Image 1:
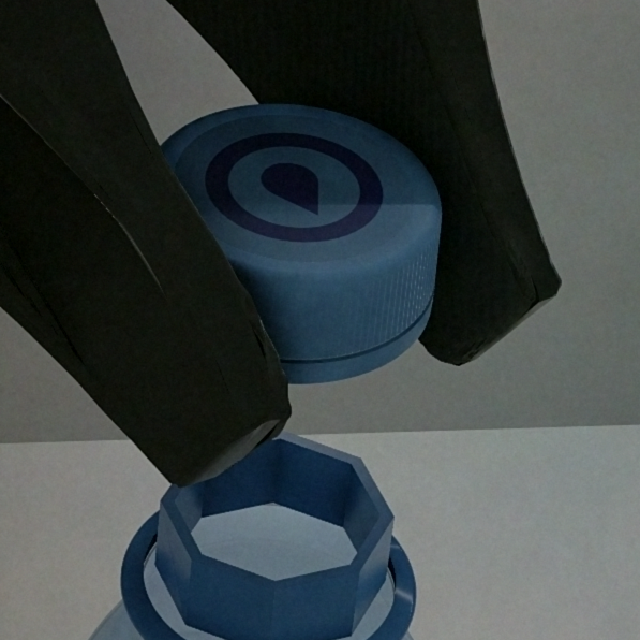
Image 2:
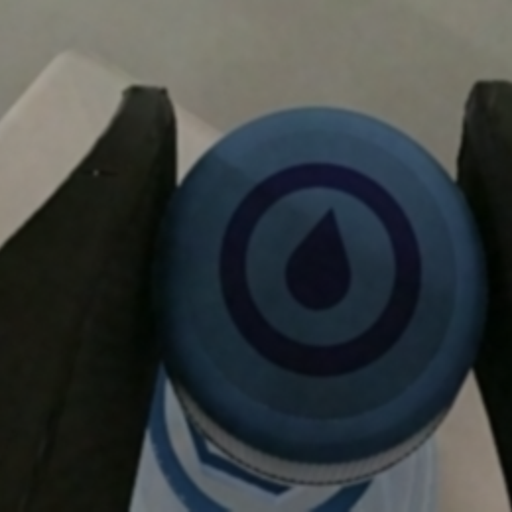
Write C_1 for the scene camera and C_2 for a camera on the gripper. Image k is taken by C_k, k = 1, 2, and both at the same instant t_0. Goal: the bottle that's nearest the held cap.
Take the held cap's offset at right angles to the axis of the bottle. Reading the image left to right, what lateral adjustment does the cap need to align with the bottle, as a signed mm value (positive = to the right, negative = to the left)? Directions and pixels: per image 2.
-2.9 mm
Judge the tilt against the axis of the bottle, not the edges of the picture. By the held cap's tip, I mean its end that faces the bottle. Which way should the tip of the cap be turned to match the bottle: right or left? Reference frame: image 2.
Left
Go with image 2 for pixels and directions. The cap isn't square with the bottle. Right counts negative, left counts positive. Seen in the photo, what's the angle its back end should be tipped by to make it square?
-1.7°
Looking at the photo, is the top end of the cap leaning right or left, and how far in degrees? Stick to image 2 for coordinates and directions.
Left, 1.7°
